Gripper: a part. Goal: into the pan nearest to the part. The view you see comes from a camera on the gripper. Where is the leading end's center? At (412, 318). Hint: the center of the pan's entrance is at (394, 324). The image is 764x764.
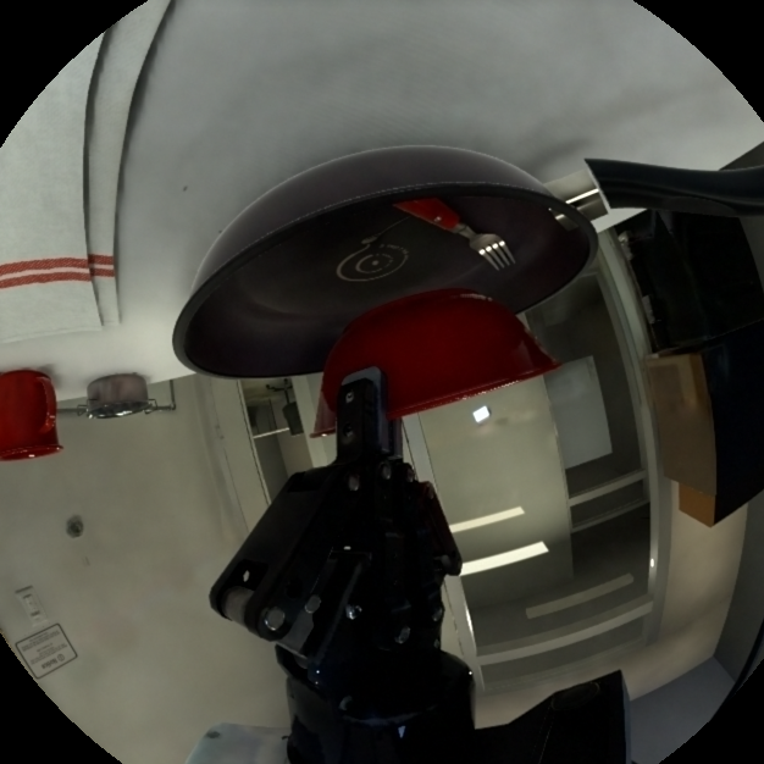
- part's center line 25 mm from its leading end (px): (423, 355)
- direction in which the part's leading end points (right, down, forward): [-0.27, -0.96, 0.06]
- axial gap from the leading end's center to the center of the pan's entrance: 8.3 mm

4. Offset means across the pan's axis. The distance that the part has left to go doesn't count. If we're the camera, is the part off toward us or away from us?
toward us
